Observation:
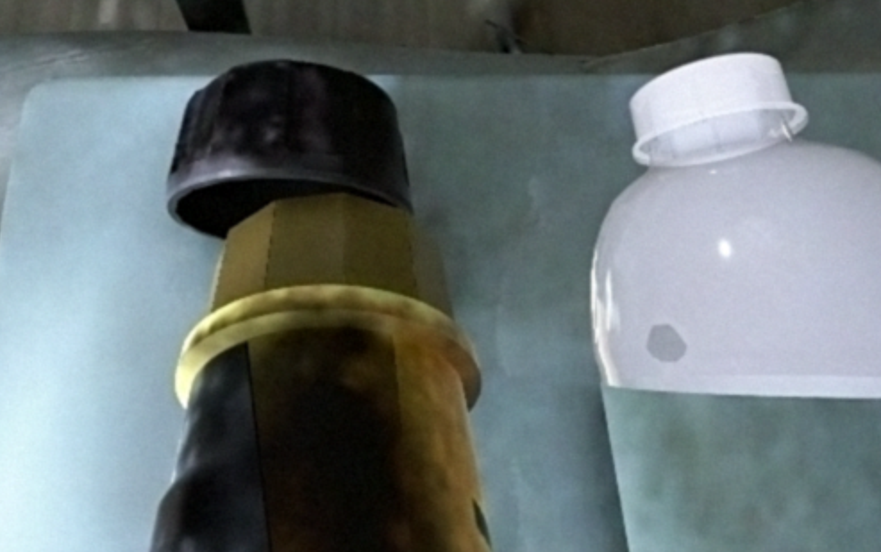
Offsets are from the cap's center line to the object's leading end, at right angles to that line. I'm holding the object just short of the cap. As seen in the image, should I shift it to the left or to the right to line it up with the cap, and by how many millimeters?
To the left, 8.5 mm

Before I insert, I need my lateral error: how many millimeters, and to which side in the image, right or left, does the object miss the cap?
8.5 mm, right

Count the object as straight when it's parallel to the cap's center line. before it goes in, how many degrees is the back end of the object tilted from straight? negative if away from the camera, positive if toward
+28°
